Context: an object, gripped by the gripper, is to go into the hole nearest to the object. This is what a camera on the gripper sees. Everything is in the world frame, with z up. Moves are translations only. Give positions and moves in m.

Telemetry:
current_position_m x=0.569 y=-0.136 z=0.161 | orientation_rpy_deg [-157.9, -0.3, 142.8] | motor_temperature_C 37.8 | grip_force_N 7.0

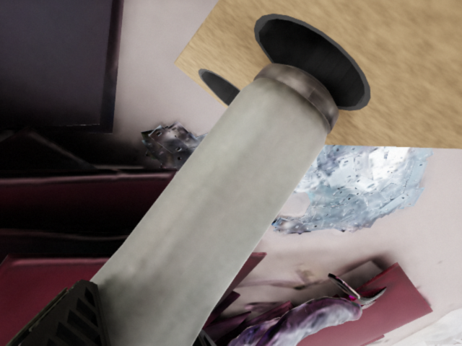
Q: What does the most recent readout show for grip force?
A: 7.0 N
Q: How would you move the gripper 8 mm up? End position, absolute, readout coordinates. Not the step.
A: x=0.569 y=-0.136 z=0.169
